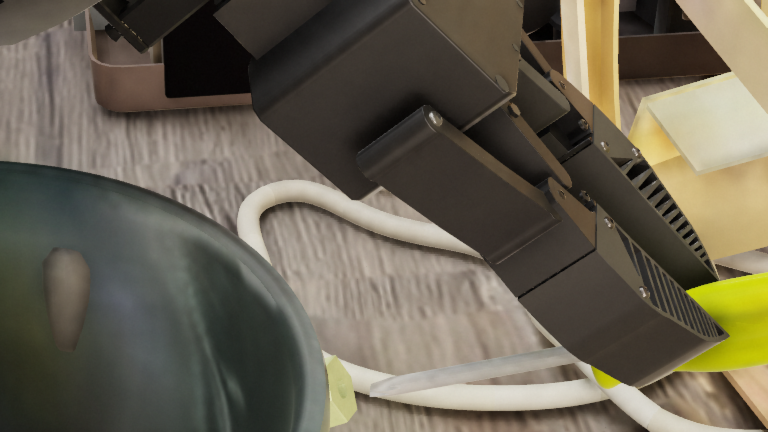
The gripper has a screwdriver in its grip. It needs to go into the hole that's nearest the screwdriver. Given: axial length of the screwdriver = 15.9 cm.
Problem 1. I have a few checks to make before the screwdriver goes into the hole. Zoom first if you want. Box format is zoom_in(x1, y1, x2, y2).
zoom_in(310, 292, 450, 432)
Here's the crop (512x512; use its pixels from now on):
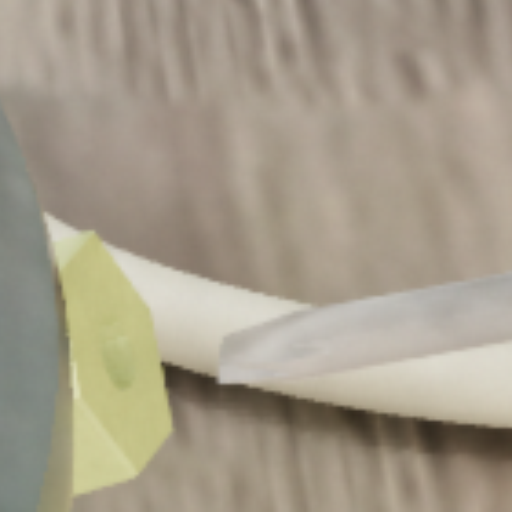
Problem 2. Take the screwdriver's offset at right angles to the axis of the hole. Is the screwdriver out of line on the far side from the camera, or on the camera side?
On the far side from the camera, 1.5 mm.
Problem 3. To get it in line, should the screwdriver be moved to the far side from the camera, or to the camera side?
To the camera side, 1.5 mm.
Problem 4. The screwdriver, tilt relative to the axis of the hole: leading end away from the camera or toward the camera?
toward
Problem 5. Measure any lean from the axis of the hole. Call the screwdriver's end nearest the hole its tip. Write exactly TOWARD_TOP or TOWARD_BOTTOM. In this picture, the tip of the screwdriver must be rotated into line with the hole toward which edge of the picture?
TOWARD_BOTTOM
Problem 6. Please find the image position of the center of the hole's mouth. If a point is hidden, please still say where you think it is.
(116, 352)
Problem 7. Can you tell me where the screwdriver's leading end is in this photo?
(220, 360)
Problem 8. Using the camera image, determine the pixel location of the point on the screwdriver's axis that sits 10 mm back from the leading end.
(332, 339)
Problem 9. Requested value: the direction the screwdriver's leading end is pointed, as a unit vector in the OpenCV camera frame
[-0.95, 0.20, 0.25]
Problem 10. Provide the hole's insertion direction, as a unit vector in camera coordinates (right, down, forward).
[-0.90, 0.30, 0.32]
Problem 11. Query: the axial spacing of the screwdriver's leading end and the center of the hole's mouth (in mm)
8.3
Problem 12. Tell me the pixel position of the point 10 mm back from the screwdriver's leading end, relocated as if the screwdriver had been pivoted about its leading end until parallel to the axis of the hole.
(326, 328)
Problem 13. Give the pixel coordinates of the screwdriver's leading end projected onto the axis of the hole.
(203, 326)
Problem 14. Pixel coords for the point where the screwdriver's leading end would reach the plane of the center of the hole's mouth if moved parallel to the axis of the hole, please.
(133, 385)
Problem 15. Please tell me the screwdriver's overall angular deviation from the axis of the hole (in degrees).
8
